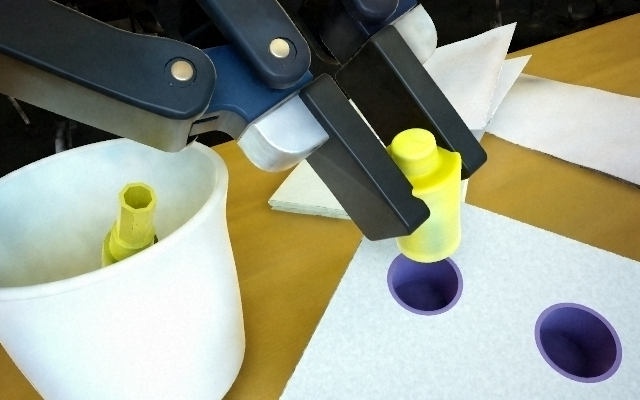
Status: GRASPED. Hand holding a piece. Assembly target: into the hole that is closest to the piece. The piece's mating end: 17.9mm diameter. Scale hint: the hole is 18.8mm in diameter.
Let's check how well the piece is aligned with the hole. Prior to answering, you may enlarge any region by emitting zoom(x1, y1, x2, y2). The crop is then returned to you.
zoom(310, 100, 550, 340)
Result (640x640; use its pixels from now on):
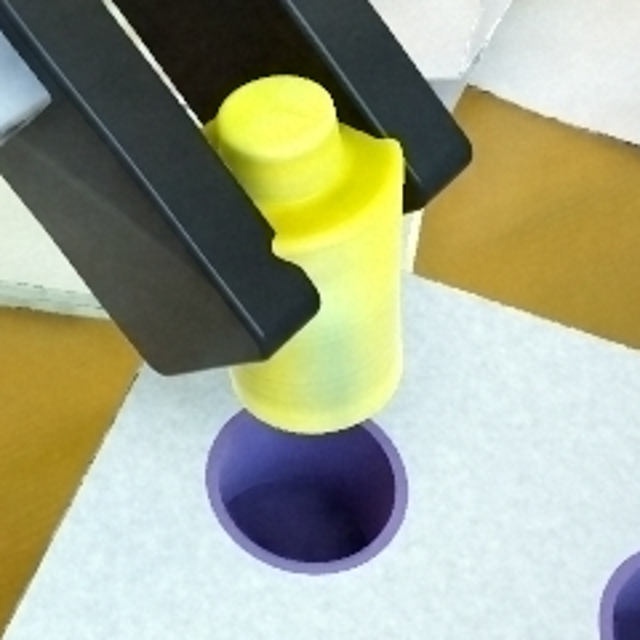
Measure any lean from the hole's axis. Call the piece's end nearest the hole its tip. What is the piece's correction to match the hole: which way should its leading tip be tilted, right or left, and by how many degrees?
Left, 13 degrees
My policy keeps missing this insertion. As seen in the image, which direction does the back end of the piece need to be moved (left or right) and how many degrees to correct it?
Right, 13 degrees
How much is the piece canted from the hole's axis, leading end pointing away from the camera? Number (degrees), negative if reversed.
-5
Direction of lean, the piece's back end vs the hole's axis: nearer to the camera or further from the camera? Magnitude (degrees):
further, 5 deg
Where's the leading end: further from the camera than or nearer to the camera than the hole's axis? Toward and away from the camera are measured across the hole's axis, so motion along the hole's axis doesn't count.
further
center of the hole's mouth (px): (306, 480)
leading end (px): (315, 366)
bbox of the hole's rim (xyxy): [218, 403, 395, 562]
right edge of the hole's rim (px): (394, 502)
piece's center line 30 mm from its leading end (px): (276, 128)
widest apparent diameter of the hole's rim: 180 px
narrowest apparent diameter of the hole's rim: 156 px
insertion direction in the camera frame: [0.06, 0.58, 0.81]
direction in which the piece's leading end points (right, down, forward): [0.25, 0.68, 0.69]
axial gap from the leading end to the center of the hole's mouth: 22 mm
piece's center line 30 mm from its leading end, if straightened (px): (360, 162)
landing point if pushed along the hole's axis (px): (292, 471)
